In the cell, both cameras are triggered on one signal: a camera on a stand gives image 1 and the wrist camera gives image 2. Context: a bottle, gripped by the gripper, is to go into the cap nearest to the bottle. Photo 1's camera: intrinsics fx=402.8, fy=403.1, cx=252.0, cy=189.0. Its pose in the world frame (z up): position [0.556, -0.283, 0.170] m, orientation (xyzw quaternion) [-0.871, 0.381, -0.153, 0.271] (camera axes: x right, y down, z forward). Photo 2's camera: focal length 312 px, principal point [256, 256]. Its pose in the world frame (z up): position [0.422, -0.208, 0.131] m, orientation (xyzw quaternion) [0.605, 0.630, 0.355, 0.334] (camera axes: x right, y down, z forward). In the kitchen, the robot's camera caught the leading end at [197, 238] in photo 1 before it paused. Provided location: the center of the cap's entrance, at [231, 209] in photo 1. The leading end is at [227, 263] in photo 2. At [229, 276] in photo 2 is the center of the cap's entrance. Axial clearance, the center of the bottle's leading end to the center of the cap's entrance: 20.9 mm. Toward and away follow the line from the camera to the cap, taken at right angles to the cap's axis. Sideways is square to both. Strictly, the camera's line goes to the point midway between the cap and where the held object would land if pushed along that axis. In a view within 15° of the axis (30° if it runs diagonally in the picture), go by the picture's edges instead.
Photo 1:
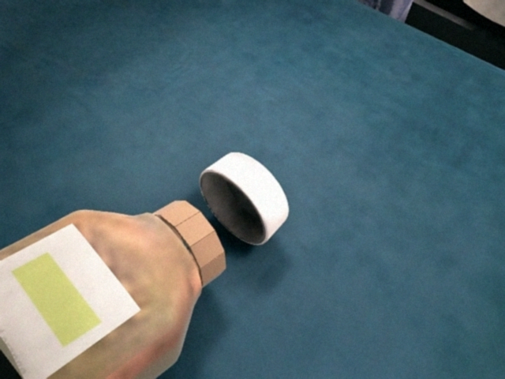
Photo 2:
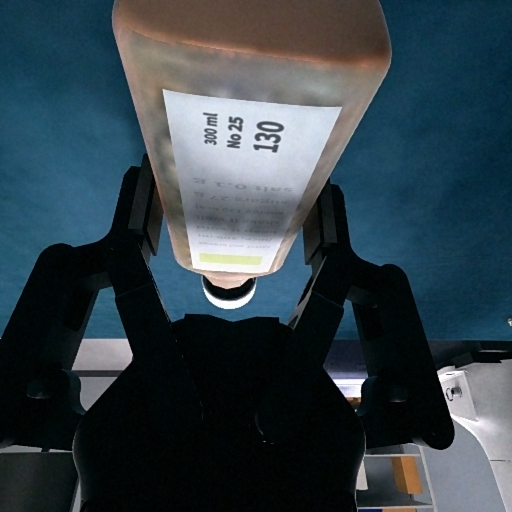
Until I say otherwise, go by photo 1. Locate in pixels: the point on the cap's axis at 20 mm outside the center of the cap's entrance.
[198, 238]
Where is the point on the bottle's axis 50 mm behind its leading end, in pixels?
[83, 312]
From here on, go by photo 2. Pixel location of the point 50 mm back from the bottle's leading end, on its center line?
[232, 229]
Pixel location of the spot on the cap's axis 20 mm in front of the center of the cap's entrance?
[228, 262]
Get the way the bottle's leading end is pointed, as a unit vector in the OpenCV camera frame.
[-0.13, 0.40, 0.91]
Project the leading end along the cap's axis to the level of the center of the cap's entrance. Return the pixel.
[228, 278]
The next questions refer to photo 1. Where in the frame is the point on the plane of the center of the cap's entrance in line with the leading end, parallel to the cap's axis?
[232, 207]
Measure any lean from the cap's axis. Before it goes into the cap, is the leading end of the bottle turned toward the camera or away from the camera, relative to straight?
away
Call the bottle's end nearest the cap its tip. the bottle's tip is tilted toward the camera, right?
no
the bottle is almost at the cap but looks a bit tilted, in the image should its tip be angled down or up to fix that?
its tip should be angled up.
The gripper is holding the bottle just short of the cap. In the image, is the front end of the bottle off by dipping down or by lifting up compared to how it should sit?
down
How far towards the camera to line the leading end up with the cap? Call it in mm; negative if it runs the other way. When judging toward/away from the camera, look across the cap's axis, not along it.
-1.7
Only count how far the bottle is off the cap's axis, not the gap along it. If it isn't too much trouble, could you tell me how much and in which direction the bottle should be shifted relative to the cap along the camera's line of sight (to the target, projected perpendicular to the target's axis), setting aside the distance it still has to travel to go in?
1.7 mm away from the camera
